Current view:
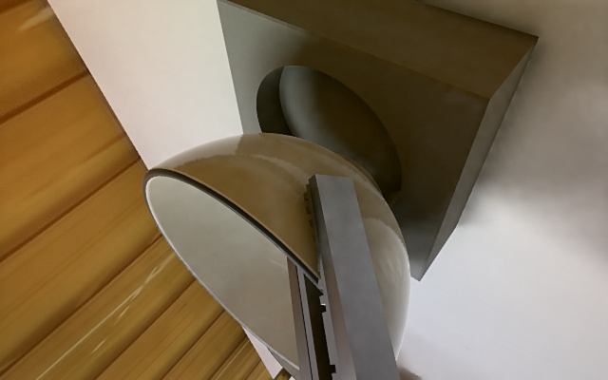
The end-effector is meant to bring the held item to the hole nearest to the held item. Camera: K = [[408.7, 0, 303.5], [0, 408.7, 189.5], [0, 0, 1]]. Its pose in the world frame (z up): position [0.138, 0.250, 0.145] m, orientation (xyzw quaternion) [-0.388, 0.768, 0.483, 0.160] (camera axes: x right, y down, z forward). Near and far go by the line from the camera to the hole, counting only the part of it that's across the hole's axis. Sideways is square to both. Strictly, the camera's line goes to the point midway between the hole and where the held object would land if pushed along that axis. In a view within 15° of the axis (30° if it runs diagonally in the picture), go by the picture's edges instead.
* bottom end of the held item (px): [345, 187]
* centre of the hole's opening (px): [322, 148]
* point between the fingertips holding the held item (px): [315, 193]
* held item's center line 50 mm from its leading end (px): [273, 266]
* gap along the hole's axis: 2.6 mm
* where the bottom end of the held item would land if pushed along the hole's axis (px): [348, 184]
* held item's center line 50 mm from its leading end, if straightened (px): [272, 266]
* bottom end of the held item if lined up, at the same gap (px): [318, 151]
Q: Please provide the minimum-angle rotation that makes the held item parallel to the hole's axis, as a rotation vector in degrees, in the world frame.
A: [0, 0, 0]
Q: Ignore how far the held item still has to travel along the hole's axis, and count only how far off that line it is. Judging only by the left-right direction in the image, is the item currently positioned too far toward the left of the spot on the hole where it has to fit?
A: No
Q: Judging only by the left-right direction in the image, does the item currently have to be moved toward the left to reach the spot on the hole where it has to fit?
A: Yes
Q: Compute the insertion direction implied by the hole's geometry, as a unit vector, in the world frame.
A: [0.00, 0.00, -1.00]
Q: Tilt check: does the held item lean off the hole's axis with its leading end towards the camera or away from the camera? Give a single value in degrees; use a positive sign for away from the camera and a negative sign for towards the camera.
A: 0
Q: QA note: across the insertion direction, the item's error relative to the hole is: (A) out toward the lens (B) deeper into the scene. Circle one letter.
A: B
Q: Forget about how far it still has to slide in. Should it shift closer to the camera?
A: Yes
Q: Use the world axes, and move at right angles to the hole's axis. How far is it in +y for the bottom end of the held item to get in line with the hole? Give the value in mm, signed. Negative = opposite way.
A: -2.2
